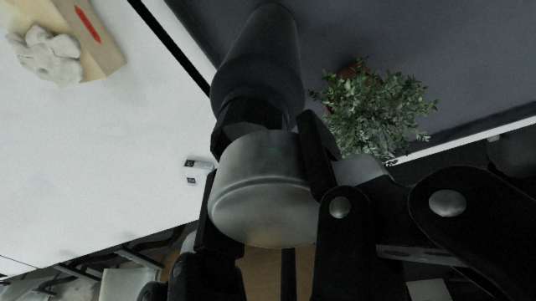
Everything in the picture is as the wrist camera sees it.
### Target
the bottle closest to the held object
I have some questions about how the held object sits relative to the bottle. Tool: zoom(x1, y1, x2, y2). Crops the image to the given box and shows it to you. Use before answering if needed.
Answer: zoom(140, 50, 370, 280)
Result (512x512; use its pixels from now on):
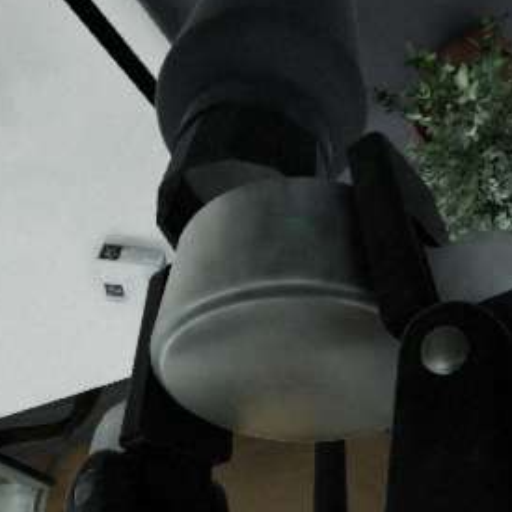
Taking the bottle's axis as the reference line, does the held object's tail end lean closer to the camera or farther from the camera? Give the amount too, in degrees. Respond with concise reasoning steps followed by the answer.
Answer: If it were straight, the held object would be seen about 48° from end-on
It's seen about 49° from end-on
Its tail end leans 49 - 48 = 1° farther from the camera, so its leading end points closer to the camera
=> 1° farther
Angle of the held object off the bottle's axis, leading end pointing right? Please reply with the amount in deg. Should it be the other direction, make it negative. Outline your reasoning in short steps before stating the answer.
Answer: Leading end at (299, 274)
20 mm back along its center line: (296, 361)
If it were straight, that would be at (294, 360)
The difference has a component of 2.7 px right
At about 5.77 px/mm, that's 2.7 / 5.77 = 0.5 mm
Its tail end leans asin(0.5 / 20) = 1° that way, so its leading end points left
=> -1
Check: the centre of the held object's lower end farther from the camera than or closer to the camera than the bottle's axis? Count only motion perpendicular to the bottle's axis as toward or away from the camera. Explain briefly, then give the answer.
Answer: Leading end at (299, 274), bottle at (240, 224)
Gap along the axis ≈ 24.7 mm
Pushed straight on, it lands at (304, 197)
Its miss has a component of 34.6 px closer to the camera
Scale that way ≈ 3.04 px/mm
Offset = 34.6 / 3.04 = 11.4 mm
=> closer
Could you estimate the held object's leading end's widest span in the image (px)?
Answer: 249
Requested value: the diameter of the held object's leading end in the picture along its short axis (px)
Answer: 167
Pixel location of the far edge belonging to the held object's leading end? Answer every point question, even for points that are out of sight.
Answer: (284, 342)
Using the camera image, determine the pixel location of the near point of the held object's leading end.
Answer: (320, 177)
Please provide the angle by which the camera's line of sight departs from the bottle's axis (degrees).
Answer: 43
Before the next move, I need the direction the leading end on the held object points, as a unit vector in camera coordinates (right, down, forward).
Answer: [0.05, -0.68, 0.73]
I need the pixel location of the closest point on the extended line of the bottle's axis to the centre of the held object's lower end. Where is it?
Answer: (225, 299)
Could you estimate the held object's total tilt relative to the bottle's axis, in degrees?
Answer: 1
